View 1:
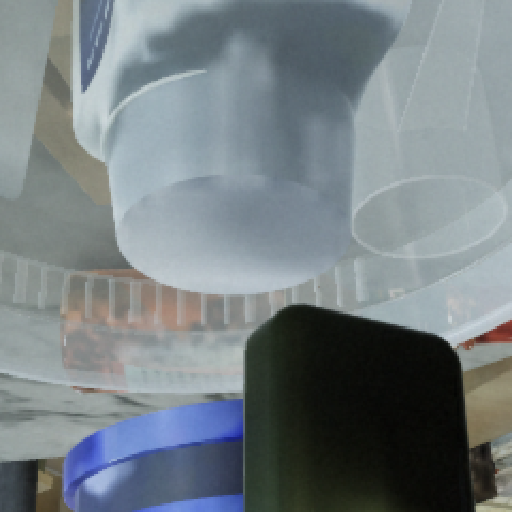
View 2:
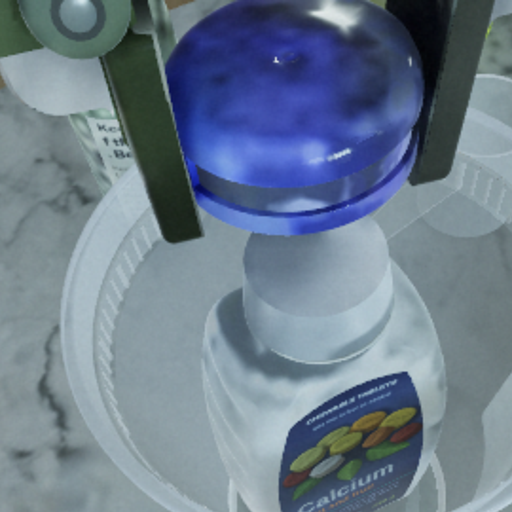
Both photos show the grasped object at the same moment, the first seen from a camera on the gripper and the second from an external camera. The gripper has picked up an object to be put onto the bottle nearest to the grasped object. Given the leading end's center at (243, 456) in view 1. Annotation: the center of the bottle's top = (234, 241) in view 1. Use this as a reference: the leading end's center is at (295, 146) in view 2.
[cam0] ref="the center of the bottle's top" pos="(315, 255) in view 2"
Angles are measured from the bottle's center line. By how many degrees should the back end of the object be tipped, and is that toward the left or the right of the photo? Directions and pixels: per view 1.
2.8°, toward the left.
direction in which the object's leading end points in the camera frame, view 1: [-0.08, -0.89, 0.45]
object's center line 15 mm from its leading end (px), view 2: (289, 59)
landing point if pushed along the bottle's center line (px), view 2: (304, 262)
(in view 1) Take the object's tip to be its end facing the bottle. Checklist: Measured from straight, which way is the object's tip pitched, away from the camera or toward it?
The tip is pitched 2.8° toward the camera.
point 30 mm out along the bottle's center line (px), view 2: (308, 138)
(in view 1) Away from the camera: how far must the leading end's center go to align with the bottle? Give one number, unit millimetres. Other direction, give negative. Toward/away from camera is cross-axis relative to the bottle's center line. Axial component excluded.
2.7
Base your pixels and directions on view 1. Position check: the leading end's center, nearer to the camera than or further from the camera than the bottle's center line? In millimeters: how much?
nearer, 2.7 mm
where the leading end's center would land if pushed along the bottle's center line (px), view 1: (237, 230)
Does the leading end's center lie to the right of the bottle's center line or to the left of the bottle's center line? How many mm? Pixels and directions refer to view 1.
right, 0.4 mm
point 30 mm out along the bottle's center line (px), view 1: (240, 464)
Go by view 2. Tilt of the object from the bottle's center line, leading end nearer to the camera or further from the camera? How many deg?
nearer, 3.9 degrees
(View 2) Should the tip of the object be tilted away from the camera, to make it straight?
Yes
